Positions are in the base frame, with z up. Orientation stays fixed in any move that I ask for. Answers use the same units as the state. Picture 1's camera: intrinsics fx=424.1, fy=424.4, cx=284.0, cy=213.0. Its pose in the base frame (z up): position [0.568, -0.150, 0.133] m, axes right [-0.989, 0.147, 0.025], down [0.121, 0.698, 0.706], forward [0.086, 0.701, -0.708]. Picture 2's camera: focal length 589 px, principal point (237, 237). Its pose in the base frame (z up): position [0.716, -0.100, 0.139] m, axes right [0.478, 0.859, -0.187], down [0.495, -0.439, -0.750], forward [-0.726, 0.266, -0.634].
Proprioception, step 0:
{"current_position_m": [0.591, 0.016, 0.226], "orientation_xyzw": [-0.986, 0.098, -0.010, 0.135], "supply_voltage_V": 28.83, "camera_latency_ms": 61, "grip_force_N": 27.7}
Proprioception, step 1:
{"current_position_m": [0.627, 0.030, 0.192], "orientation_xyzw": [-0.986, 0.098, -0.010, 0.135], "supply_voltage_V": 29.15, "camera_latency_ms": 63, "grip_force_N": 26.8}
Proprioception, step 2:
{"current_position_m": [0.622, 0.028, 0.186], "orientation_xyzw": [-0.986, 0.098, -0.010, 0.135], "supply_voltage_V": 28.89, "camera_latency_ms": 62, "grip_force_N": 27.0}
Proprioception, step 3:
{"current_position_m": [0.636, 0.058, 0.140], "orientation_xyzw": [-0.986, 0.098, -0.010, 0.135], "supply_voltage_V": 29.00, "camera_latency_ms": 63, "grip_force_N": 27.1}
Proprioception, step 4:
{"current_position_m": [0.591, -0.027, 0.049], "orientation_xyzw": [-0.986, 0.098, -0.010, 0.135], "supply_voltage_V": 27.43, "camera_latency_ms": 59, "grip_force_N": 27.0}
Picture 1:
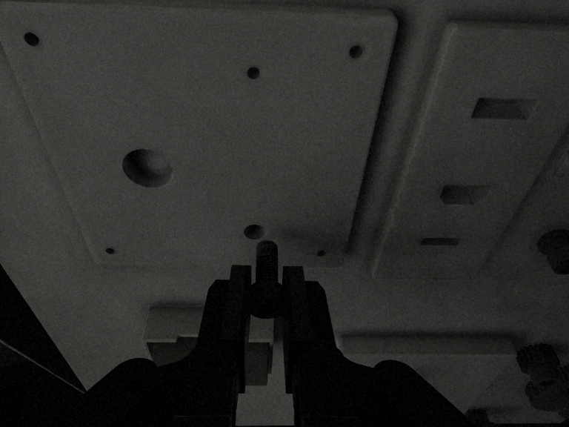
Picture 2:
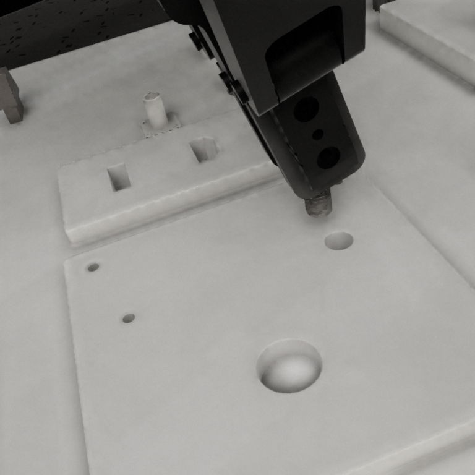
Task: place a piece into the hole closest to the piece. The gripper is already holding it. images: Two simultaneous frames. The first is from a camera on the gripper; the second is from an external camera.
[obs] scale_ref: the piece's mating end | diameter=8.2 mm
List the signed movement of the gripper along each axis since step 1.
[-0.036, -0.057, -0.143]
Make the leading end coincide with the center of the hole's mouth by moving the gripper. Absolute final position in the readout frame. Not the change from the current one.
[0.597, -0.025, 0.038]
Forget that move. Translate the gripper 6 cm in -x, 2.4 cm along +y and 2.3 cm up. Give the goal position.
[0.531, -0.003, 0.072]
